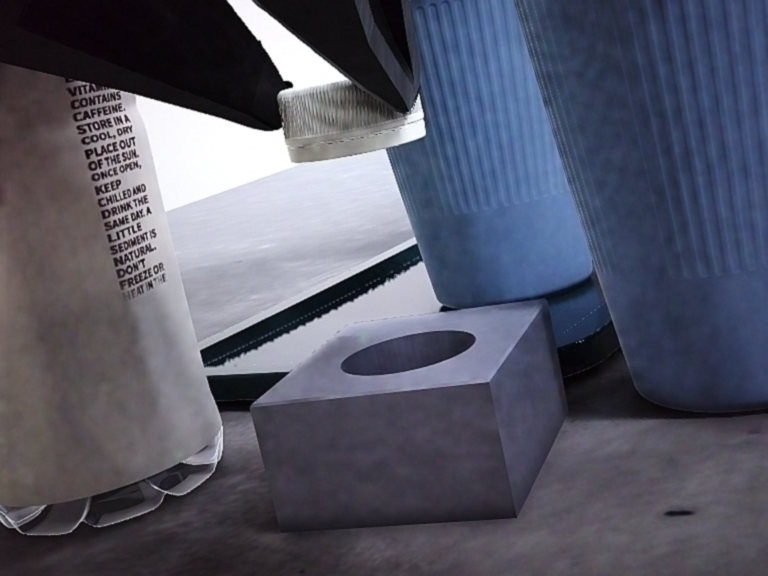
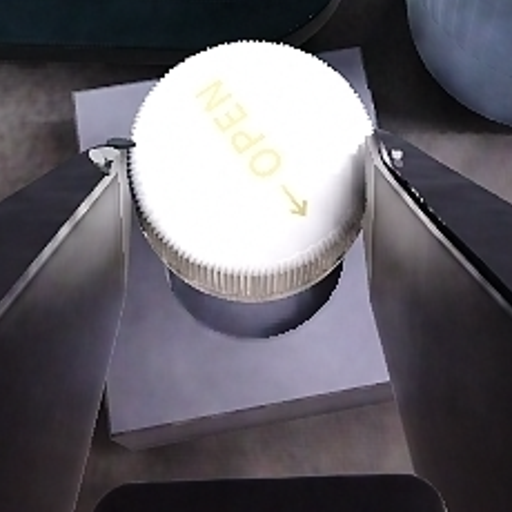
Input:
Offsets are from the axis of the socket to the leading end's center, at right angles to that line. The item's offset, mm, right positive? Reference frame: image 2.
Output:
1.4 mm
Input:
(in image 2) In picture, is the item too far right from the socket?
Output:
Yes
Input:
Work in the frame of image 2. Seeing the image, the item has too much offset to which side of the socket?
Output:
The right
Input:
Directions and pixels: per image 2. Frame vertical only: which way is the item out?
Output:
Toward the bottom
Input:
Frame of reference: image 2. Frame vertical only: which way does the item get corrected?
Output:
Toward the top
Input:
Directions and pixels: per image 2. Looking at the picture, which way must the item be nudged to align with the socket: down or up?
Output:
Up
